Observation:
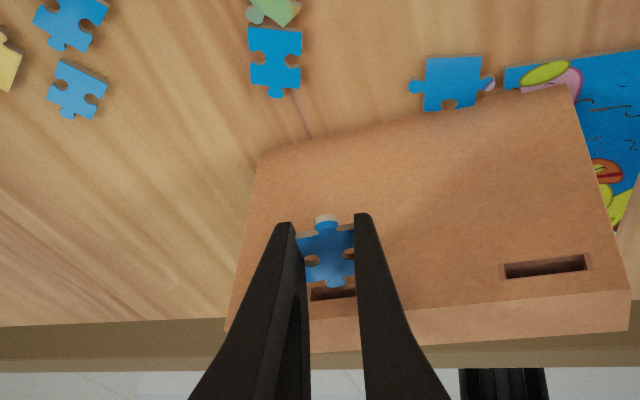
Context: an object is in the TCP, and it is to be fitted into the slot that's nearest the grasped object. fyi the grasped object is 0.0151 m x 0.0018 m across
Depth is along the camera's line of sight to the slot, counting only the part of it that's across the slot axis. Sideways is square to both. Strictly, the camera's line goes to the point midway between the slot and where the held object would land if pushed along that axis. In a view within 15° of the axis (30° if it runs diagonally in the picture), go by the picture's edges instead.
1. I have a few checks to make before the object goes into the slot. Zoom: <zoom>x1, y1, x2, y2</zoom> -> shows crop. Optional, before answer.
<zoom>190, 140, 410, 360</zoom>
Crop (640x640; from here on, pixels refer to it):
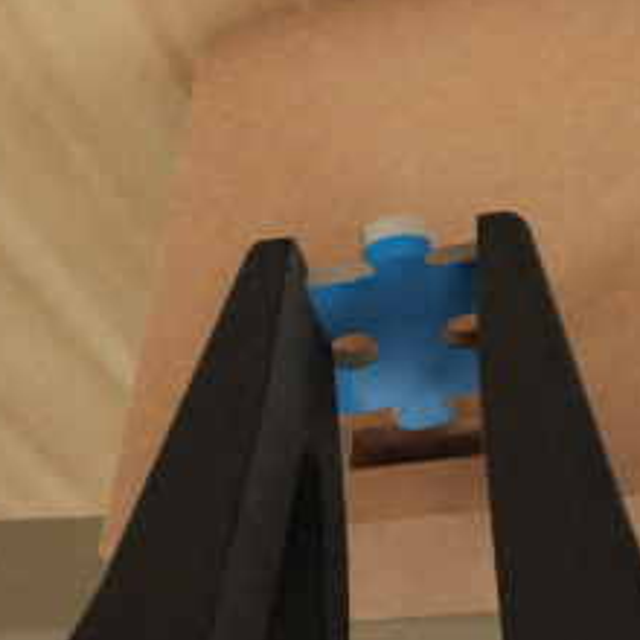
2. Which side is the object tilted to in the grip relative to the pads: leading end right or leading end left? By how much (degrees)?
Left, 5°
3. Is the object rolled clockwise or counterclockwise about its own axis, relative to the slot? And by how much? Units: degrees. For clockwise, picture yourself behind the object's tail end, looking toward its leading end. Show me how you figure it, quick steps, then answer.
Across its leading end, its midline runs from (397, 424) to (451, 415)
Matched to the slot, that would run from (396, 419) to (452, 420)
So it's rolled about 13° counterclockwise
Answer: Counterclockwise, 13°
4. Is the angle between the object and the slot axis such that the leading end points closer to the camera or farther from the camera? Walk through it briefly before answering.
Leading end at (424, 419)
30 mm back along its center line: (391, 226)
If it were straight, that would be at (273, 240)
The difference has a component of 52.5 px closer to the camera
At about 9.81 px/mm, that's 52.5 / 9.81 = 5.4 mm
Its tail end leans asin(5.4 / 30) = 10° that way, so its leading end points farther from the camera
Answer: Farther
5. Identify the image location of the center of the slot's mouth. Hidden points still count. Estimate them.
(437, 440)
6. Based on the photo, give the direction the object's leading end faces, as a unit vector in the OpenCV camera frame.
[0.10, 0.61, 0.79]
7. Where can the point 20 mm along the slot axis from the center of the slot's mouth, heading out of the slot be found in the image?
(346, 332)
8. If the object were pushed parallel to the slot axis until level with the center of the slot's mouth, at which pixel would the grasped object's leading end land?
(440, 439)
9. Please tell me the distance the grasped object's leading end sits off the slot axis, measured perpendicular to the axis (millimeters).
0.4 mm
